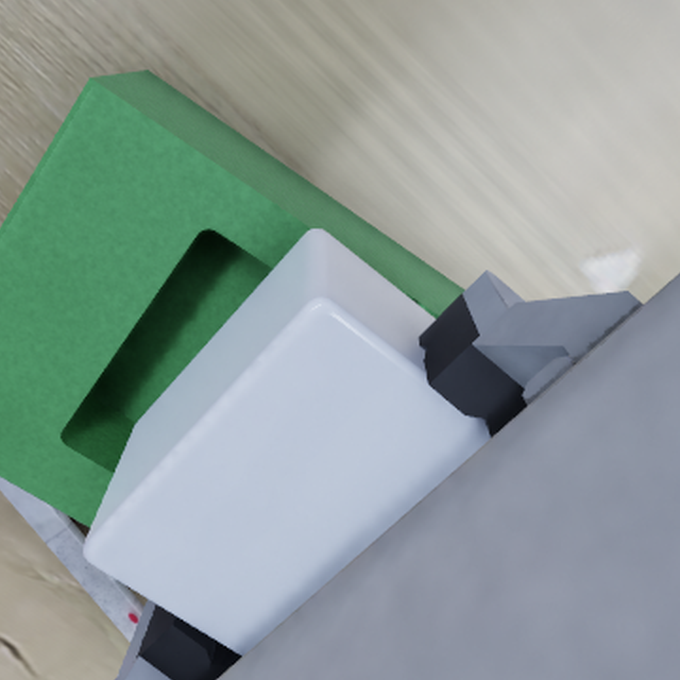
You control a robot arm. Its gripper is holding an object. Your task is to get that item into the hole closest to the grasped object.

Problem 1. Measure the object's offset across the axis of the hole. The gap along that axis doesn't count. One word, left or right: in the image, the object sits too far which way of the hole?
right
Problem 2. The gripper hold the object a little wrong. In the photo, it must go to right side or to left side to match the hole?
Left side
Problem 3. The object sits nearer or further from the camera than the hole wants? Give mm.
Nearer, 4.5 mm.
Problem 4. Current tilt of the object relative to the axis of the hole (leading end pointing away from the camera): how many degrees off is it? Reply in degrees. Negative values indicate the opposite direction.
-3
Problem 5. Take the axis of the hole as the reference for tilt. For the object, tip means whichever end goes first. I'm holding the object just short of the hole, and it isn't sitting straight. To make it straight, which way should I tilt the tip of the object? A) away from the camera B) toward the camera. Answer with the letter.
A
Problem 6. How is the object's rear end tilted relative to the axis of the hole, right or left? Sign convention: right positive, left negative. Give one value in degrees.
1
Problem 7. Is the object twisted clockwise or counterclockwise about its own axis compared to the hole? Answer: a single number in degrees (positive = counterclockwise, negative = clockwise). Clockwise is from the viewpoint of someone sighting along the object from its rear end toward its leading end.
-5
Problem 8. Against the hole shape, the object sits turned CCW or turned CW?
CW
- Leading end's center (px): (331, 415)
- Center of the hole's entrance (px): (246, 412)
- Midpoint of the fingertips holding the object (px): (340, 466)
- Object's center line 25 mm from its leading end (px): (338, 516)
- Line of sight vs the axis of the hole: 33°
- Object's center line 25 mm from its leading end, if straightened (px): (337, 510)
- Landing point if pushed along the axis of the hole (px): (330, 397)
